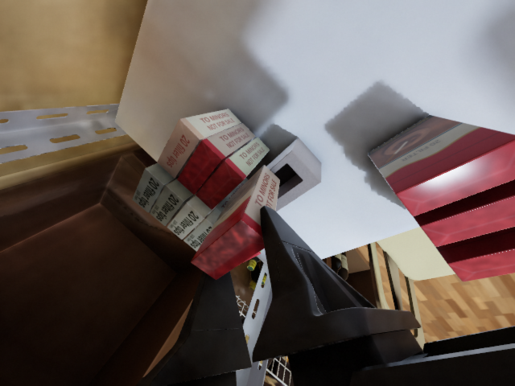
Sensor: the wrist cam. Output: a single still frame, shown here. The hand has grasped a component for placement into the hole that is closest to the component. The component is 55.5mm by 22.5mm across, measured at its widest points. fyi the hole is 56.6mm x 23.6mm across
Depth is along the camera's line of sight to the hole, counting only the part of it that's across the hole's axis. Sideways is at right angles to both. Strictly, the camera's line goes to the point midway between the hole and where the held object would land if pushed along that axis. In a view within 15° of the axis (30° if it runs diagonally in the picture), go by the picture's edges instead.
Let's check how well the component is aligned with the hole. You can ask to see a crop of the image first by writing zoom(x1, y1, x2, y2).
zoom(160, 90, 340, 270)
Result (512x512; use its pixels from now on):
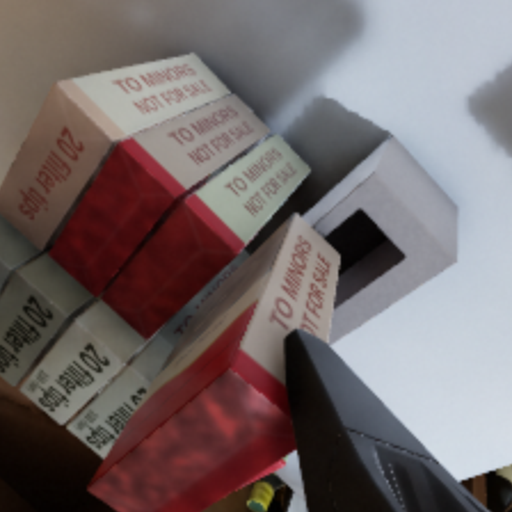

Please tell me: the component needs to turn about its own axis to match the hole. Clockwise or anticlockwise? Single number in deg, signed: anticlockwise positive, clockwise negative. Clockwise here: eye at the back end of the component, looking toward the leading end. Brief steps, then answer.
Across its leading end, its midline runs from x=243, y=261 to x=288, y=301
Matched to the hole, that would run from x=244, y=261 to x=288, y=301
So it's rolled about 1° anticlockwise
Answer: -1

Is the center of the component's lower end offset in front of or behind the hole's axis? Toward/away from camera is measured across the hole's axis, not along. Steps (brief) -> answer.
Leading end at x=266, y=282, hole at x=325, y=278
Gap along the axis ≈ 6.6 mm
Pushed straight in, it lands at x=272, y=273
Its miss has a component of 23.0 px away from the viewer
Scale that way ≈ 2.26 px/mm
Offset = 23.0 / 2.26 = 10.2 mm
Answer: behind

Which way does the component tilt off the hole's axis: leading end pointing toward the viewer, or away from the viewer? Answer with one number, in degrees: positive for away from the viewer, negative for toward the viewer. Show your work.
If it were straight, the component would be seen about 35° from end-on
It's seen about 29° from end-on
Its back end leans 35 - 29 = 6° toward the viewer, so its leading end points away from the viewer
Answer: 6

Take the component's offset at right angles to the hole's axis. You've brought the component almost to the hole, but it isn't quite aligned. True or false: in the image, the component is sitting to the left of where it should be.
True

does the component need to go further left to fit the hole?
no

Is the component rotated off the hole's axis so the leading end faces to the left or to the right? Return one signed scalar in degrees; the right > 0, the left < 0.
-6

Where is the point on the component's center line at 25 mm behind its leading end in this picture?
x=251, y=316

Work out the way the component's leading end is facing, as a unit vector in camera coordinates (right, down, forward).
[0.17, -0.47, 0.86]

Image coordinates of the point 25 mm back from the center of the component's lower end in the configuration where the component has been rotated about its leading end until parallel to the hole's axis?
x=241, y=318
